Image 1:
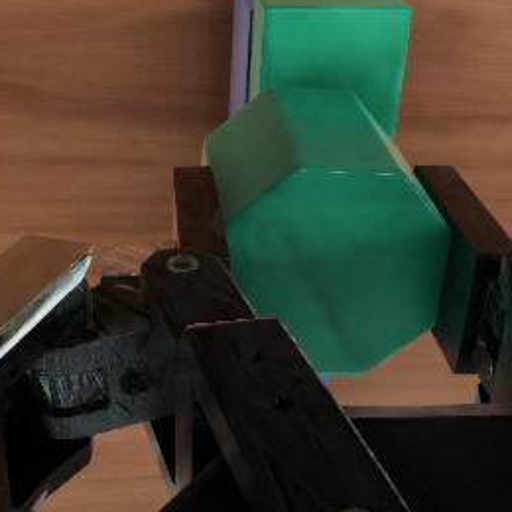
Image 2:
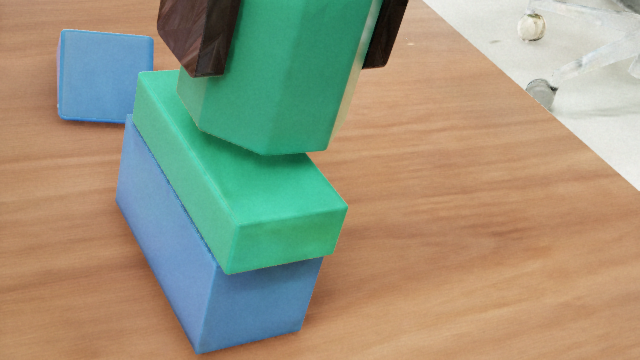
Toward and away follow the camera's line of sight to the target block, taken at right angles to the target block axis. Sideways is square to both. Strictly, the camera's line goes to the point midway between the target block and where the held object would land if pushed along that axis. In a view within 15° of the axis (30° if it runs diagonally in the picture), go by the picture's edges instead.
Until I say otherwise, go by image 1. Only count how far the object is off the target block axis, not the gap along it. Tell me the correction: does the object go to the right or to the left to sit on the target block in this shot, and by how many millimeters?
To the right, 6.8 millimeters

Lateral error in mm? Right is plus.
-6.8 mm
